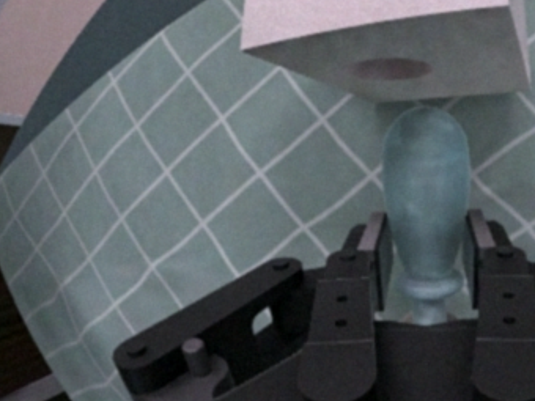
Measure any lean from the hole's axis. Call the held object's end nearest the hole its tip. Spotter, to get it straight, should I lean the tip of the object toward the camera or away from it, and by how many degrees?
Away from the camera, 7°
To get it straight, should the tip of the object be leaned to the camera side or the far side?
Lean it 7° to the far side.
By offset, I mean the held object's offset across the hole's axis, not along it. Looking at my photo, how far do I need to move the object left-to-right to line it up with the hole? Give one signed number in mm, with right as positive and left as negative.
-12.2 mm
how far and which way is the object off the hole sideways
12.2 mm right
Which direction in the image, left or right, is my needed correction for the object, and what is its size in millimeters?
Left, 12.2 mm
